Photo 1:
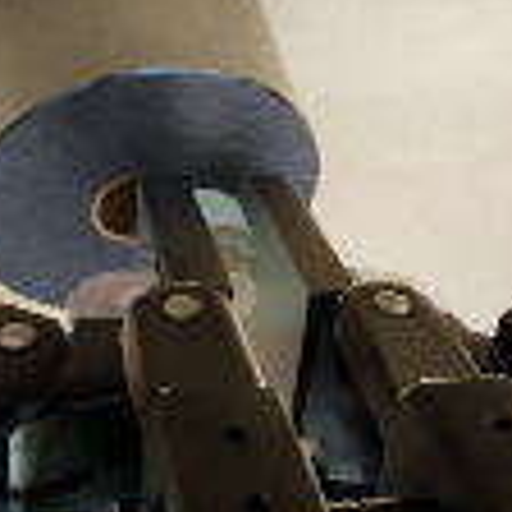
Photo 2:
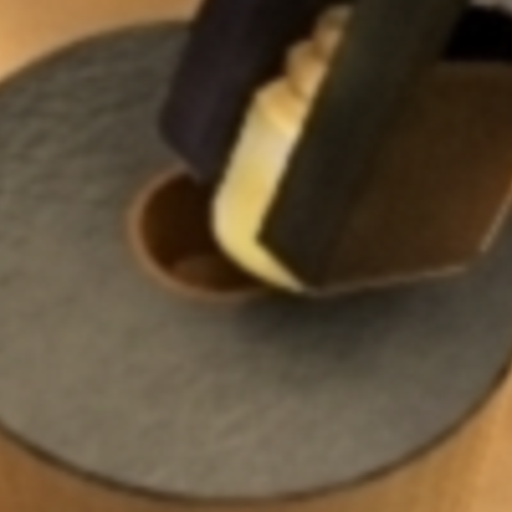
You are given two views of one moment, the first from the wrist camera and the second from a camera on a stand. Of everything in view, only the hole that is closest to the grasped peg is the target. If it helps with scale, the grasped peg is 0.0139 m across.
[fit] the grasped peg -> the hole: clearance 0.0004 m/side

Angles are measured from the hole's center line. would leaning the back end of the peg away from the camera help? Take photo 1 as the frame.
yes

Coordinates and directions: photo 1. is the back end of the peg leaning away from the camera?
no

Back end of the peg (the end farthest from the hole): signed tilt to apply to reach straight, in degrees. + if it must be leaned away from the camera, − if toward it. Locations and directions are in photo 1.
23°

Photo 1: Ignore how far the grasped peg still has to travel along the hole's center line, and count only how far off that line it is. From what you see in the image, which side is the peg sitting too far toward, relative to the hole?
The right

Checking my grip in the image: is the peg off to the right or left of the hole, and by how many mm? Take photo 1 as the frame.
Right, 8 mm

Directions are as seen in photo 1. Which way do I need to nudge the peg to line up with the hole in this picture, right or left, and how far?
Left, 8 mm
